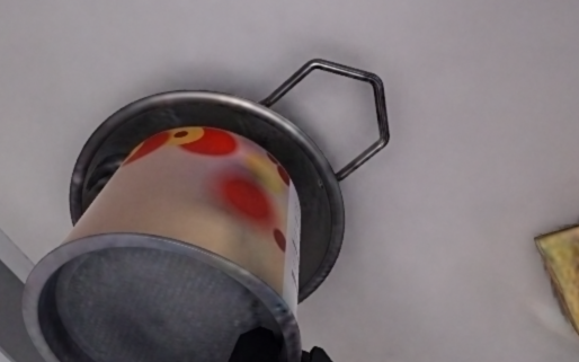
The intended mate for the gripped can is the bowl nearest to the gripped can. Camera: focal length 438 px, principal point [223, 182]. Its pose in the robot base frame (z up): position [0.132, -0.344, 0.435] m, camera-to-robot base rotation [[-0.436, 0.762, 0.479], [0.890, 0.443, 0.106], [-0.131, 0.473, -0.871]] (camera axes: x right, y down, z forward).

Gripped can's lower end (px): [206, 211]
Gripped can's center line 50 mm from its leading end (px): [164, 328]
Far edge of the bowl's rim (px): [175, 313]
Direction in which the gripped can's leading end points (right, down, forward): [0.17, -0.52, 0.84]
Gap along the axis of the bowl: 4 mm
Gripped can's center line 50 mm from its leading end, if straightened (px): [171, 321]
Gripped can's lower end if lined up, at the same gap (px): [200, 232]
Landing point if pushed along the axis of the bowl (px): [207, 205]
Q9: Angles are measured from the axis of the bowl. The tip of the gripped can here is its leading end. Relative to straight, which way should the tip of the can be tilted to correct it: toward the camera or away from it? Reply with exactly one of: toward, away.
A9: away
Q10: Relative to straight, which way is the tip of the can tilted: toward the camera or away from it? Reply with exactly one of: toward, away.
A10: toward
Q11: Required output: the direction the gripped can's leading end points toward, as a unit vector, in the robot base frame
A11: [-0.07, 0.01, -1.00]
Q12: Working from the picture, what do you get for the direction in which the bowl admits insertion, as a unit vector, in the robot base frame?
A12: [0.00, 0.00, -1.00]
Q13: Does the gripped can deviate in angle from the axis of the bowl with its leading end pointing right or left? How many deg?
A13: Right, 1°
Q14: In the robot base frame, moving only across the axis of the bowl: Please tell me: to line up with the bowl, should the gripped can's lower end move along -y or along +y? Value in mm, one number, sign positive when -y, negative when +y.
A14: -2
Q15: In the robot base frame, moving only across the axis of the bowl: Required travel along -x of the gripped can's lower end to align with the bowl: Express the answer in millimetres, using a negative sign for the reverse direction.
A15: -9
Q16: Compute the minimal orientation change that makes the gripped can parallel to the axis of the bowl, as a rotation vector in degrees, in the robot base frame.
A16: [-1, -4, 0]
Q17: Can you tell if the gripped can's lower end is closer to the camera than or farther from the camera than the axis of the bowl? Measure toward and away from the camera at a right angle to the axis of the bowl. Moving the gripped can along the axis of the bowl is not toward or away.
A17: Closer
